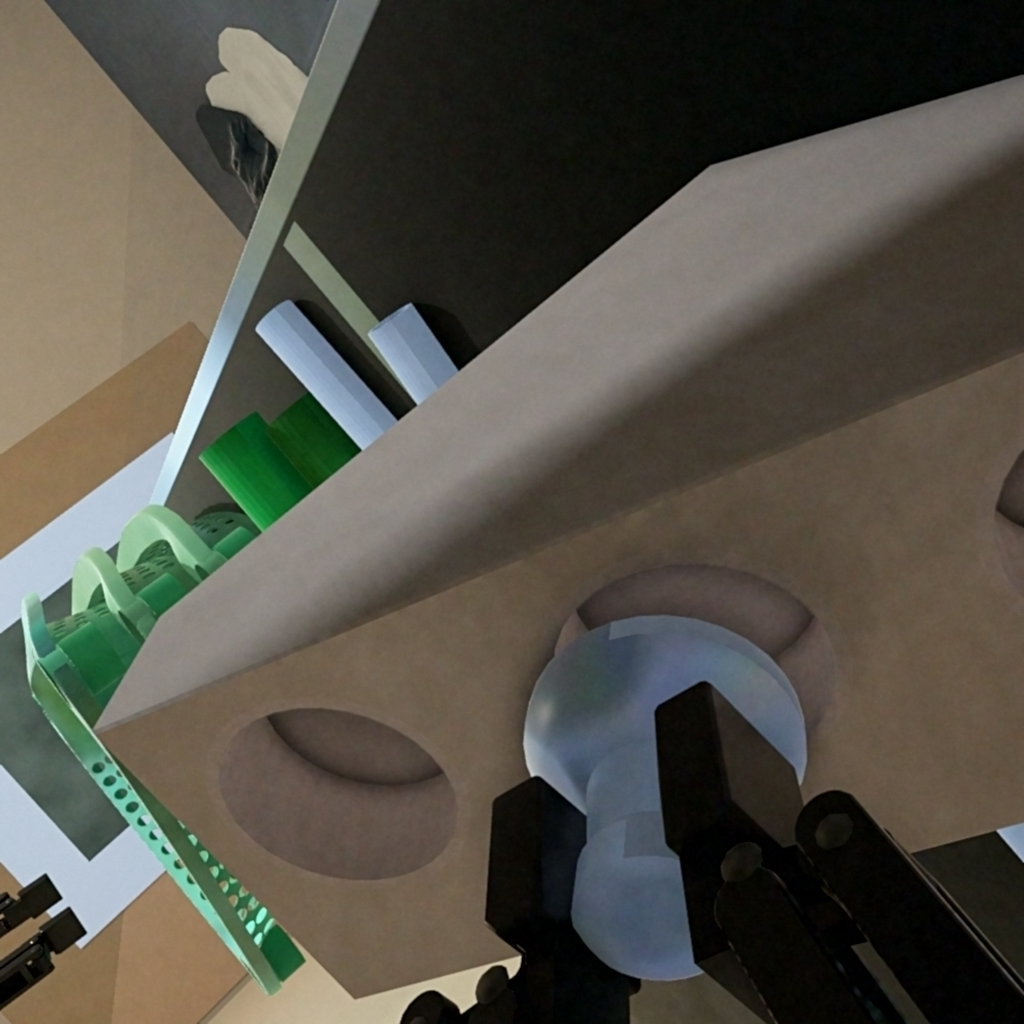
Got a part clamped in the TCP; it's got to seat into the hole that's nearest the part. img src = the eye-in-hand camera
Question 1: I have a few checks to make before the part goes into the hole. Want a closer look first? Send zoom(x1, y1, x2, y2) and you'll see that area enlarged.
zoom(330, 394, 960, 1024)
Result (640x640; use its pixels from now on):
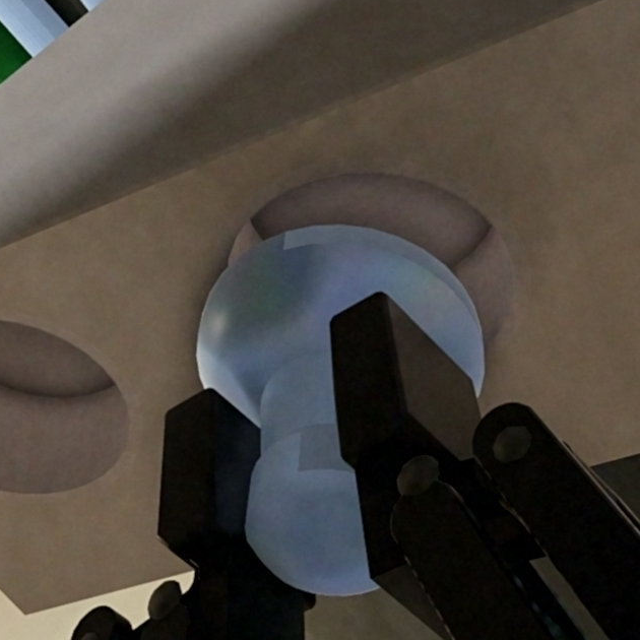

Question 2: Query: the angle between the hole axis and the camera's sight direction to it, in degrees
41 degrees

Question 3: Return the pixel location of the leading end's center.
[339, 343]

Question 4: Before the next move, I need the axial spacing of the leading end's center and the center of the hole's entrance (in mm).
4.7 mm

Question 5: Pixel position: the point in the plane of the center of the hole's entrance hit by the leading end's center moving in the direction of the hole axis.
[340, 317]

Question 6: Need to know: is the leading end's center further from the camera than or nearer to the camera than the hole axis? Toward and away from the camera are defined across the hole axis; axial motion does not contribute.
further

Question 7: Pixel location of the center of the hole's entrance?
[368, 286]

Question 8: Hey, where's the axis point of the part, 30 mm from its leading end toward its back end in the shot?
[330, 520]

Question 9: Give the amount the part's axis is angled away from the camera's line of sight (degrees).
37 degrees

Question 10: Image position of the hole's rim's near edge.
[372, 171]

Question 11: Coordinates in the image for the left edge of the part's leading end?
[200, 336]

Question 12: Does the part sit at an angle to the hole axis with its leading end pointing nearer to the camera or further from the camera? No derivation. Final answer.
further

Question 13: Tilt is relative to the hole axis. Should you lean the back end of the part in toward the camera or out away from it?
away

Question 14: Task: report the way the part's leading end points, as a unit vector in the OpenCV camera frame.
[0.14, -0.45, 0.88]

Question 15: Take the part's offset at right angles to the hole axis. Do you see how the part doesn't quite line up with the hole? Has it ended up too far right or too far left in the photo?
It's ended up too far left.

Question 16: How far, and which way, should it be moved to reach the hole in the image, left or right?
3.5 mm right

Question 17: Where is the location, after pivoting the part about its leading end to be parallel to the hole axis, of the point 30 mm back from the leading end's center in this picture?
[331, 542]

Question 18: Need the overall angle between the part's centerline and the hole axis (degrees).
7 degrees
